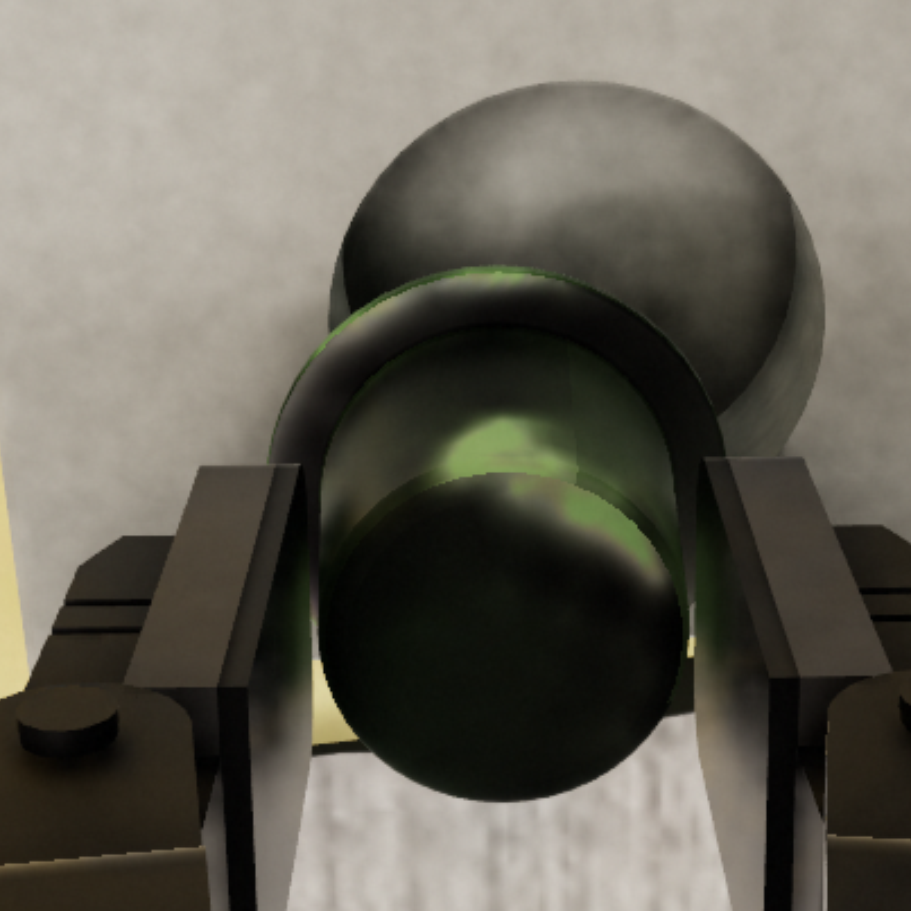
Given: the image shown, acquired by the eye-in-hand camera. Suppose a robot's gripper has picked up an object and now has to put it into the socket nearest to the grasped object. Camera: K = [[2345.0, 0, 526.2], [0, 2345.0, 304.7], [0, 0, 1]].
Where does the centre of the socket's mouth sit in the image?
[577, 324]
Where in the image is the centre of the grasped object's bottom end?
[497, 485]
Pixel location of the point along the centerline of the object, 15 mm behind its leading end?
[500, 562]
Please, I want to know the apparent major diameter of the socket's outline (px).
497
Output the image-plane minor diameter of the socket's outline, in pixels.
470
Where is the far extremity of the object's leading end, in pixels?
[510, 696]
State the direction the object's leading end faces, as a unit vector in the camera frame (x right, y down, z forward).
[-0.03, -0.27, 0.96]
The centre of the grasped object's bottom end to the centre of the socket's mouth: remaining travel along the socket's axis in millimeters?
1.1 mm
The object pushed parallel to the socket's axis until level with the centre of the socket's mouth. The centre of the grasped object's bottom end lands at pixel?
[497, 480]
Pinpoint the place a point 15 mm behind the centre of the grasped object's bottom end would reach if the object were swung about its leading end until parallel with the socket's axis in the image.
[497, 567]
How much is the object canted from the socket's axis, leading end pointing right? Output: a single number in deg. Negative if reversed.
-1
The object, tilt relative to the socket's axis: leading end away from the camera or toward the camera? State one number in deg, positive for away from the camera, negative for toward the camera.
1
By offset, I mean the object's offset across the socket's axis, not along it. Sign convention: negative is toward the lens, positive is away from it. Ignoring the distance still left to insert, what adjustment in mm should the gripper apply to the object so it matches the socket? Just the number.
-11.9
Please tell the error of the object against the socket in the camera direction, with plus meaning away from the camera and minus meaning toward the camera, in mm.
+11.9 mm
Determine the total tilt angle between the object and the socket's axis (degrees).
2
